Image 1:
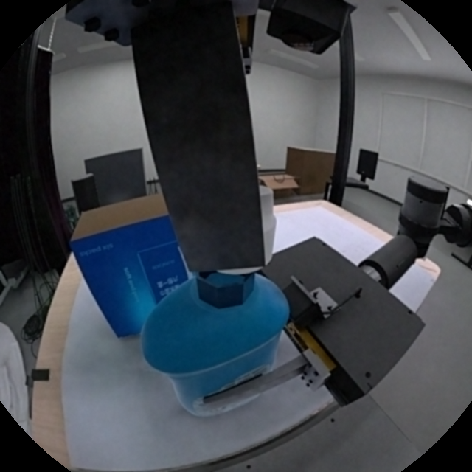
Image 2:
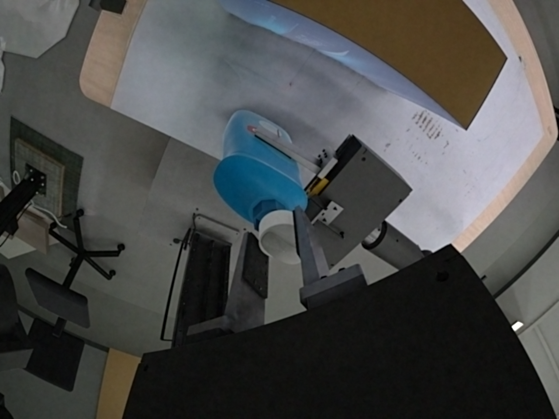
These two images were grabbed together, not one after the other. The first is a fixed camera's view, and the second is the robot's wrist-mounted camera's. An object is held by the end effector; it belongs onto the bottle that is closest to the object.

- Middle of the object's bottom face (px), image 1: (236, 250)
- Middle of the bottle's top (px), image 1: (224, 266)
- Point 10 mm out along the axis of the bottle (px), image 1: (223, 246)
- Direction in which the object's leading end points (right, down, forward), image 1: [0.01, 0.87, 0.49]
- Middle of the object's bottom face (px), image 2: (280, 227)
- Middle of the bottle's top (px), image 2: (270, 222)
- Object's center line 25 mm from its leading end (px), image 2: (283, 252)
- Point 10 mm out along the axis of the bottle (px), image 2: (271, 232)
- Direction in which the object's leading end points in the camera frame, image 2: [-0.08, -0.60, 0.80]
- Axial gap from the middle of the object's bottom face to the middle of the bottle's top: 4.3 mm
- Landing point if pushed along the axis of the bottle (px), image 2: (280, 223)
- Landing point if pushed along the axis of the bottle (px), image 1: (235, 258)
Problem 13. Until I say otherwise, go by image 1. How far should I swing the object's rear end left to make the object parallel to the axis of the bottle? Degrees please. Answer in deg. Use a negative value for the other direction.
-1
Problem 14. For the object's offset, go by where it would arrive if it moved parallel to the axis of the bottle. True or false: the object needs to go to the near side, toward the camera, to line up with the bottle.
True
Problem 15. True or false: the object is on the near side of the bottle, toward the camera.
False
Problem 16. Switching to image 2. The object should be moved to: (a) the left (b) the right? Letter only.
a
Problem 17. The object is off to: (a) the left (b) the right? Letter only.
b
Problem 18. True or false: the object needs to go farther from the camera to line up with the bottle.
False
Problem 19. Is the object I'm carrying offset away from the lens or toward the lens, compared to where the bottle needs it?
It's offset away from the lens.
